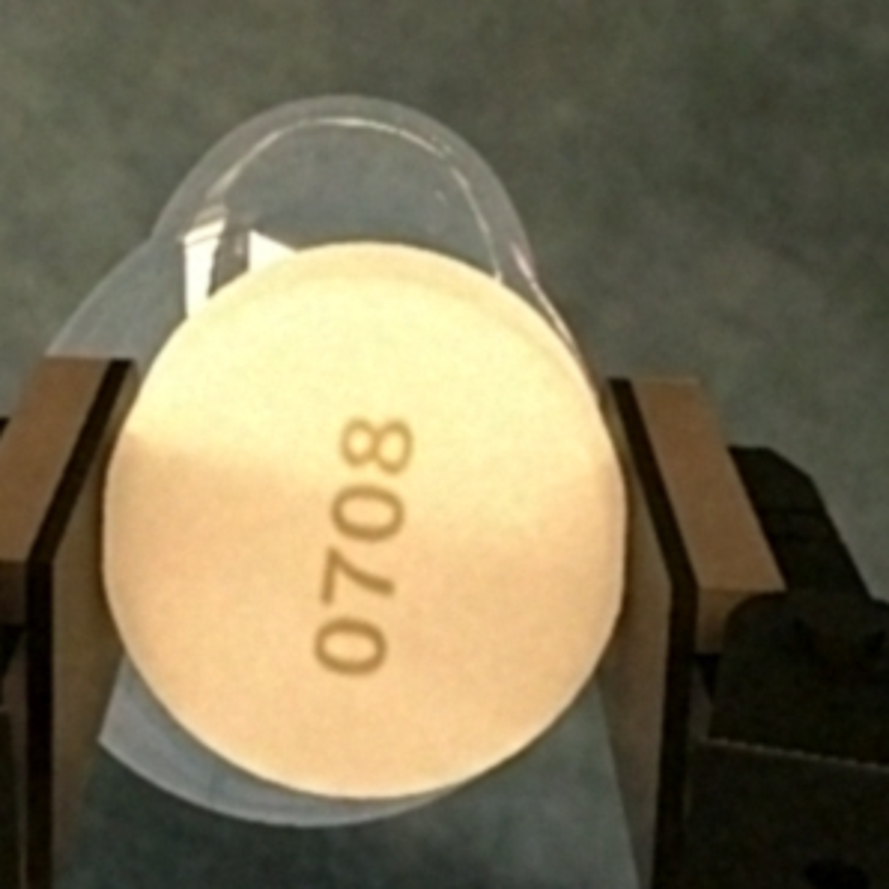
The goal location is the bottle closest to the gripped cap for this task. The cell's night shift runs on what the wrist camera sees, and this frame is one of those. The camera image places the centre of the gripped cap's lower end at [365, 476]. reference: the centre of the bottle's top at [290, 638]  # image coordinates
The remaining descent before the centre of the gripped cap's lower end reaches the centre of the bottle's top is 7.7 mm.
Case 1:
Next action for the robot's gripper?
Move the gripped cap 4.4 mm to the left and 15.7 mm away from the viewer. Then push it straight on.
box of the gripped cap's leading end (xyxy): [129, 241, 603, 706]
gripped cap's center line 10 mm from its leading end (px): [364, 517]
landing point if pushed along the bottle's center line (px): [366, 450]
